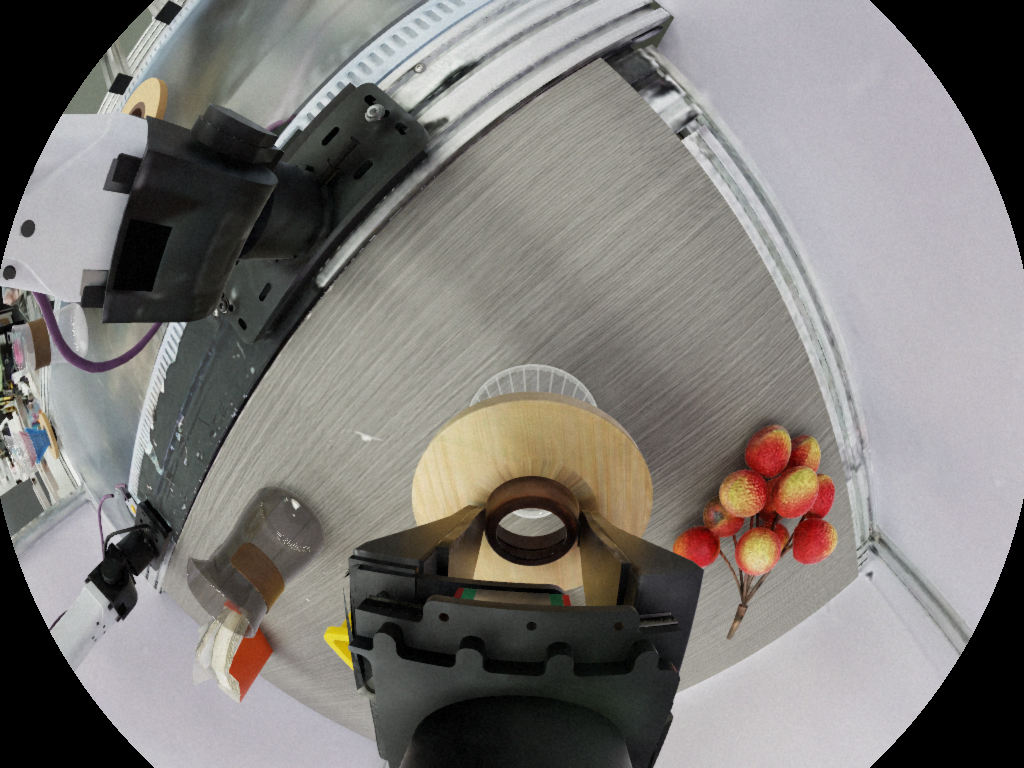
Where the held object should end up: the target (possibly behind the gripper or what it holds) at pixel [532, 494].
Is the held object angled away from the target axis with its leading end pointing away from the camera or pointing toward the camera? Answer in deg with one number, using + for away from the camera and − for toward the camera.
1

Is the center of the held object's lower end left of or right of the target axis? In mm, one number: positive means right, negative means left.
-0.3

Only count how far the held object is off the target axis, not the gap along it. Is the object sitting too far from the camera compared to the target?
Yes
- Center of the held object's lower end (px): [532, 502]
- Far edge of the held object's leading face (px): [531, 580]
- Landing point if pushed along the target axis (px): [532, 500]
